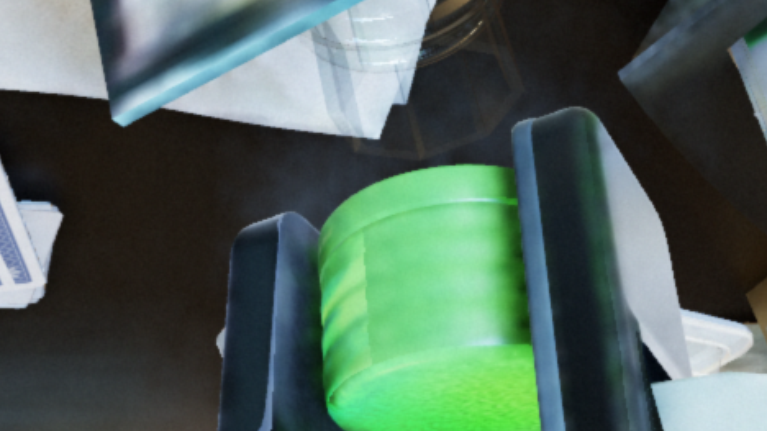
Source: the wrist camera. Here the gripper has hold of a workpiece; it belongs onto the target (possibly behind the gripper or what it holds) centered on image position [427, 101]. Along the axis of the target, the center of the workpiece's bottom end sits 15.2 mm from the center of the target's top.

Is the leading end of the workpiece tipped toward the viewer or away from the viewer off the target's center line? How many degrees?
0°
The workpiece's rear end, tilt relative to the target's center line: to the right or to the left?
left
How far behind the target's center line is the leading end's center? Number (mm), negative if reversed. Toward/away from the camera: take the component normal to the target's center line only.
2
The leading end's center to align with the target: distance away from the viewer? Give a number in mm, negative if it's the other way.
-2
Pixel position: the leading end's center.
(451, 236)
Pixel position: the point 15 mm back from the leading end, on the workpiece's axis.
(466, 382)
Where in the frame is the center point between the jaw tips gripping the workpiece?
(445, 221)
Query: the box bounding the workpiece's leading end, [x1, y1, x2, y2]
[317, 162, 587, 297]
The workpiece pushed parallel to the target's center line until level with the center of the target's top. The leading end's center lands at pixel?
(419, 113)
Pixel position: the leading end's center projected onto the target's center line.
(460, 225)
